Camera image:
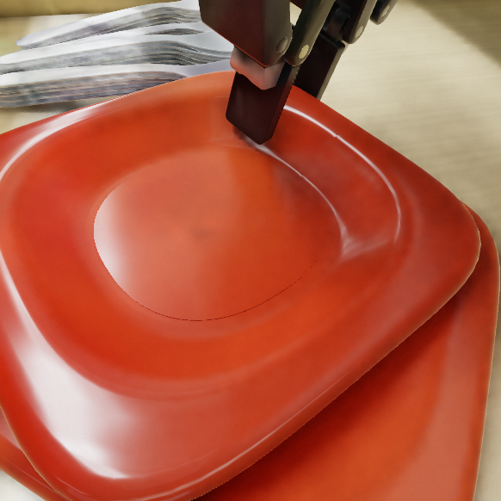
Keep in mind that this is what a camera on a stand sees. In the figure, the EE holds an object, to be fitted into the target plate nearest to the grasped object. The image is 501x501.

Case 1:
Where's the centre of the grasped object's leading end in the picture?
(211, 222)

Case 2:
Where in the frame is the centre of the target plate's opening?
(251, 265)

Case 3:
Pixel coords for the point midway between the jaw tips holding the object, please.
(271, 116)

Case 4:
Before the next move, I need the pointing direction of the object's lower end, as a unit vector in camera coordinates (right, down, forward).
[-0.06, 0.69, 0.72]

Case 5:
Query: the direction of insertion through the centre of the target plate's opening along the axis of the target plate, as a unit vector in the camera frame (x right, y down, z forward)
[-0.07, 0.69, 0.72]

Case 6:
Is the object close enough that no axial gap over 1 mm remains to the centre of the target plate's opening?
yes

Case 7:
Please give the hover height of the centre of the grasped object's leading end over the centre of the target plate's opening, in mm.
0

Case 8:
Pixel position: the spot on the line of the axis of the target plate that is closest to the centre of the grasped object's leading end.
(251, 265)

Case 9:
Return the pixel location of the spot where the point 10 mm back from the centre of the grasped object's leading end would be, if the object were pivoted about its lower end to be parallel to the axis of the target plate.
(210, 202)

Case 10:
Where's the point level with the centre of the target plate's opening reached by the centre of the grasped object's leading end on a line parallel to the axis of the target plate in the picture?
(211, 222)

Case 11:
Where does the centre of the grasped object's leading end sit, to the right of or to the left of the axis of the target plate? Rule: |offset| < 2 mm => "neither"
left

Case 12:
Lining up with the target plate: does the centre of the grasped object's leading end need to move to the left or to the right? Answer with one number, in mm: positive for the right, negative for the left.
+14

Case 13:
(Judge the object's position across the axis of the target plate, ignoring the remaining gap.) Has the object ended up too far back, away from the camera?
Yes

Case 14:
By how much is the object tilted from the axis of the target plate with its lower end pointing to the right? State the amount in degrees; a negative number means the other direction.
0
